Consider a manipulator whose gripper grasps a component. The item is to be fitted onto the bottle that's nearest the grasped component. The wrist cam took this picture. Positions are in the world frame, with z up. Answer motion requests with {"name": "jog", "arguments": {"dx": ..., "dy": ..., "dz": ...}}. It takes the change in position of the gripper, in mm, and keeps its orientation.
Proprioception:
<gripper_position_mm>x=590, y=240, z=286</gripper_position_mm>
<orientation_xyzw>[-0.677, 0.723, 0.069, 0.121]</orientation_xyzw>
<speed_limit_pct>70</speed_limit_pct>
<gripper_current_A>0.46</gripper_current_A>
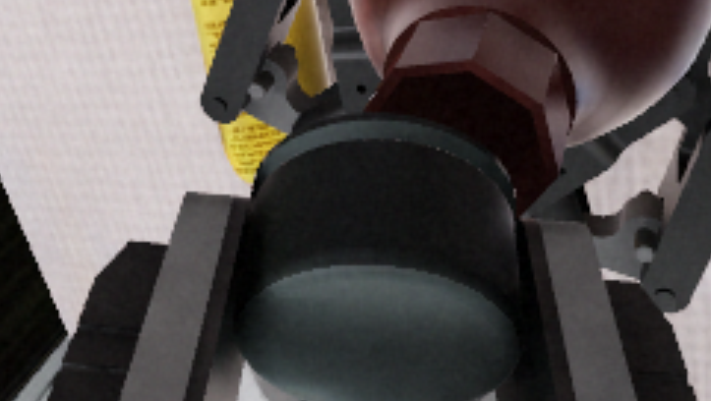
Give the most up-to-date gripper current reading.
0.46 A
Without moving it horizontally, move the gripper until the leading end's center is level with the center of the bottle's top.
{"name": "jog", "arguments": {"dx": 0, "dy": 0, "dz": -8}}
